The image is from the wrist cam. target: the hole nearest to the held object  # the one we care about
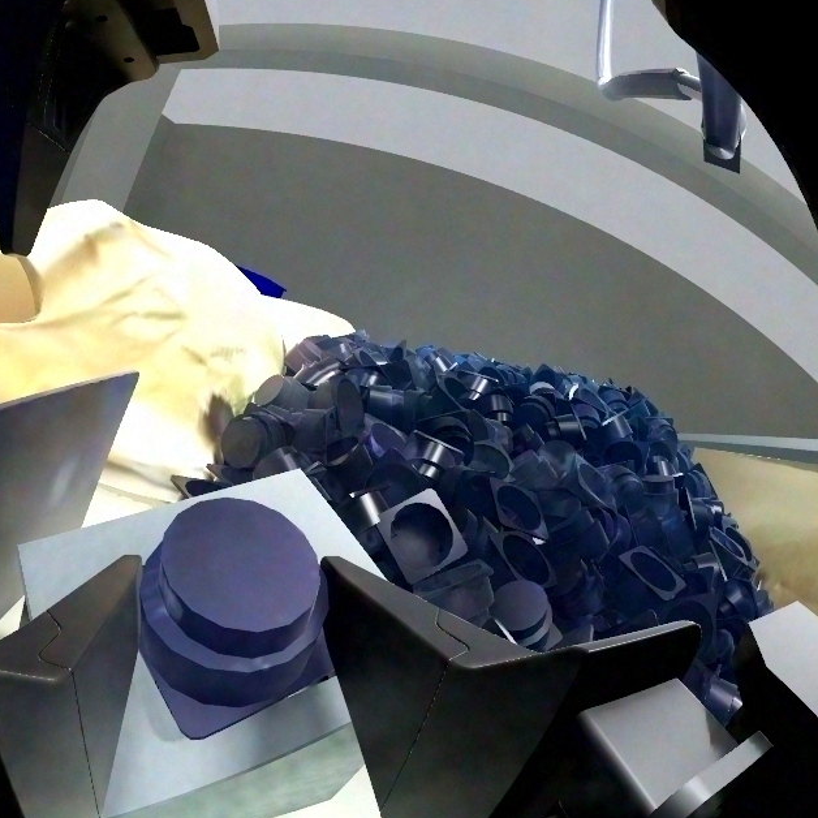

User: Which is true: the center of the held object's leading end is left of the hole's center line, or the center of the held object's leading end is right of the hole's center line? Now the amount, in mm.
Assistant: right, 2.7 mm
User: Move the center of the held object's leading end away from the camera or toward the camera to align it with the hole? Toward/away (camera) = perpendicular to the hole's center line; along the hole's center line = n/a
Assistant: away
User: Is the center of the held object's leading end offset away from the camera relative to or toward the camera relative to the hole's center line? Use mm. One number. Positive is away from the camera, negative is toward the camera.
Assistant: -2.2
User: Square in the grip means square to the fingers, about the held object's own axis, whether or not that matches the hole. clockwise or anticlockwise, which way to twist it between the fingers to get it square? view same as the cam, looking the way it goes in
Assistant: clockwise
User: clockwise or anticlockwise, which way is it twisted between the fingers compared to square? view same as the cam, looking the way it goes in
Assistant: anticlockwise
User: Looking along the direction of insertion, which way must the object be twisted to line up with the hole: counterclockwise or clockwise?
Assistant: clockwise
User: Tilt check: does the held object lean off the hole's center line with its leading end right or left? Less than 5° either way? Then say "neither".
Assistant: neither
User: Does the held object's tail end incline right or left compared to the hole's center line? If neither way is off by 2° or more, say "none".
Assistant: none
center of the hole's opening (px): (217, 624)
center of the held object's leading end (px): (227, 631)
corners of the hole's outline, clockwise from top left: (97, 578), (261, 529), (349, 669), (158, 747)
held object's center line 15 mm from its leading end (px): (233, 597)
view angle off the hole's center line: 30.5°
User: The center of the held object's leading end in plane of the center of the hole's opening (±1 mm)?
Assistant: yes
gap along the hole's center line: 0.9 mm
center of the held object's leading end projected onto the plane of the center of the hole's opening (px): (227, 633)
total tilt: 0.9°
